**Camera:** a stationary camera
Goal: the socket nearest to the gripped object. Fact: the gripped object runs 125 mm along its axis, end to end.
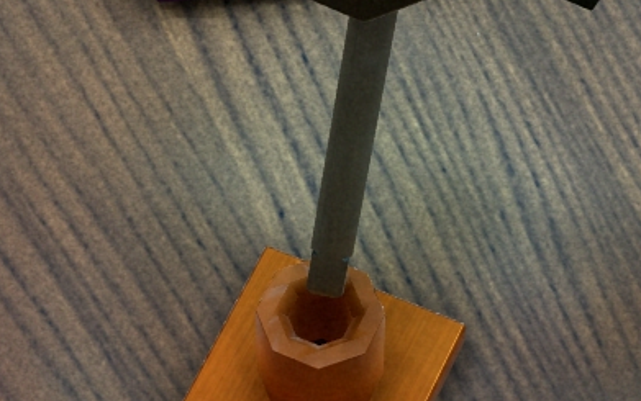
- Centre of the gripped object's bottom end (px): [325, 284]
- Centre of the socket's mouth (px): [320, 311]
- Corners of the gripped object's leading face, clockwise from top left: [312, 268], [344, 274], [339, 301], [307, 295]
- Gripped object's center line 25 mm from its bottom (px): [337, 218]
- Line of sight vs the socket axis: 29 degrees
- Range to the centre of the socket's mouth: 73.5 cm
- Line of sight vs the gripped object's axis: 34 degrees

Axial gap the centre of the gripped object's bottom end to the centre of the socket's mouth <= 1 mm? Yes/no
No
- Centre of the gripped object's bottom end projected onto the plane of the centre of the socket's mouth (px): [325, 306]
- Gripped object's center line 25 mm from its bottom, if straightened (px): [326, 226]

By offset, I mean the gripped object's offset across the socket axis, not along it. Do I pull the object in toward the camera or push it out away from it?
Pull it in toward the camera, 1 mm.

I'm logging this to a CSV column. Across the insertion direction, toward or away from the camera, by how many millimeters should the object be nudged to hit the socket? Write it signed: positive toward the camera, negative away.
1

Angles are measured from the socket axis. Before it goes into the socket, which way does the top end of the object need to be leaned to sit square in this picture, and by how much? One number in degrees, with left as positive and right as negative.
5°

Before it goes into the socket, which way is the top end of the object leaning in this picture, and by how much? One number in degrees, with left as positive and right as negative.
-5°

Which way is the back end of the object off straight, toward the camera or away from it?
Away from the camera, by 5°.
